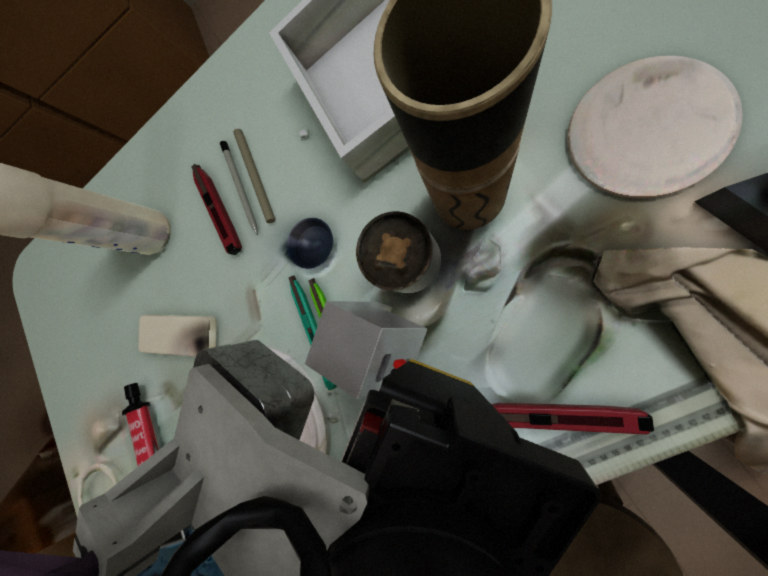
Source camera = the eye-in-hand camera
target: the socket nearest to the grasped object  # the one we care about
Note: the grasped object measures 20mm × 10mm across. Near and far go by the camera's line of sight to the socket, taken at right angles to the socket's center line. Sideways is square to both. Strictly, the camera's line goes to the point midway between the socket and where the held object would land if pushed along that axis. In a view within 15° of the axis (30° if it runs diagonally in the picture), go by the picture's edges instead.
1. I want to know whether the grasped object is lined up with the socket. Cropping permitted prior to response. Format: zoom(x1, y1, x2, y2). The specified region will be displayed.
zoom(340, 320, 440, 420)
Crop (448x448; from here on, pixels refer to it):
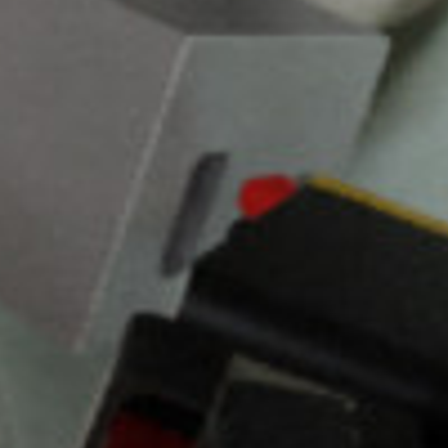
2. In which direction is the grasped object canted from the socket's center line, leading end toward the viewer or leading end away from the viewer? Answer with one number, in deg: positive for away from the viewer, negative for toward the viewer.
10
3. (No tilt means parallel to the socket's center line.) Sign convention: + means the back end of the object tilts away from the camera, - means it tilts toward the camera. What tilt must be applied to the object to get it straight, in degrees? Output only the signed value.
+10
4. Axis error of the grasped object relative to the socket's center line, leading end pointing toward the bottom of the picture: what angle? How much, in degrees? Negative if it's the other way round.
-11
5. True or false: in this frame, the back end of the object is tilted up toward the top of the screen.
False
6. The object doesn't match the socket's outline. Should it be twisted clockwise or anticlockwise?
clockwise
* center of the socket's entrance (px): (193, 215)
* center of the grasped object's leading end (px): (240, 224)
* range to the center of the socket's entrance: 20.9 cm
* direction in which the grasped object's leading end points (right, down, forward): [-0.62, -0.40, 0.67]
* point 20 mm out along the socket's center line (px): (304, 278)
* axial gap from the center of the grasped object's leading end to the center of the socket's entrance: 6.7 mm
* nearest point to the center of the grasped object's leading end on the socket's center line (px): (228, 236)
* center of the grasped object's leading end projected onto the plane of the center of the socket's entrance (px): (204, 204)
